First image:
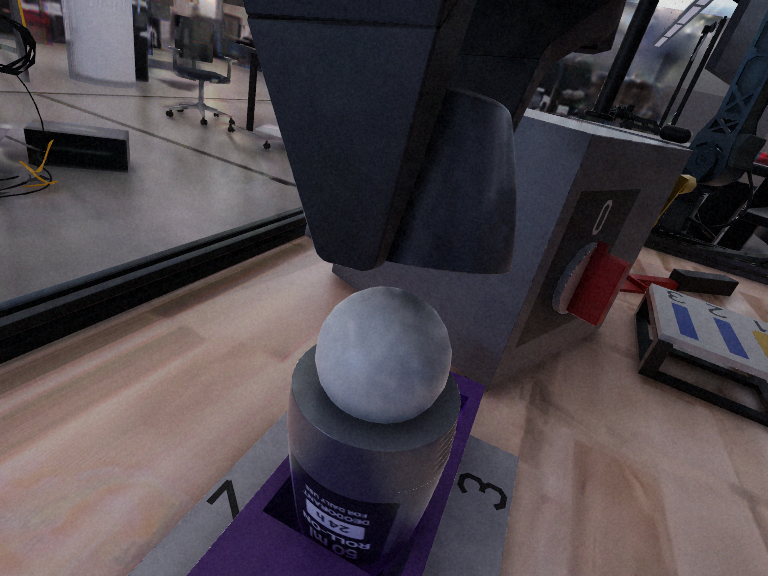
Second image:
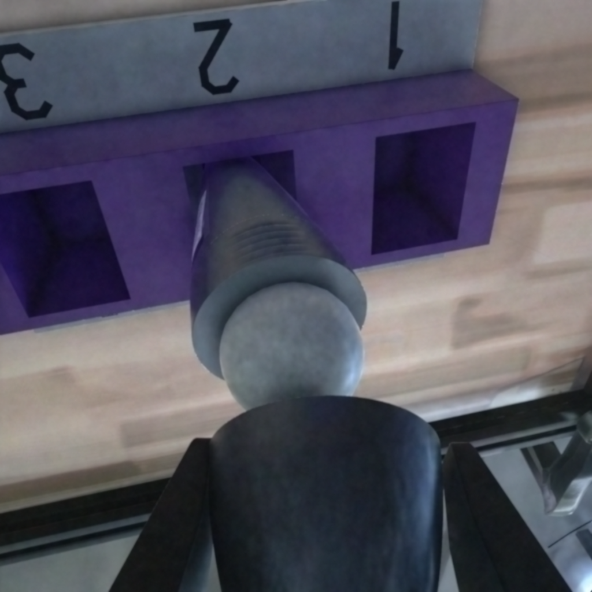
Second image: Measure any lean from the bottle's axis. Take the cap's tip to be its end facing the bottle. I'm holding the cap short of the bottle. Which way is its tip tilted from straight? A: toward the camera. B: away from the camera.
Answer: A
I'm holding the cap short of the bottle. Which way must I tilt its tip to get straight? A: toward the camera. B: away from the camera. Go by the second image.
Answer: B
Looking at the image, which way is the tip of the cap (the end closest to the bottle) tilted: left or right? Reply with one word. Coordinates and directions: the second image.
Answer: right
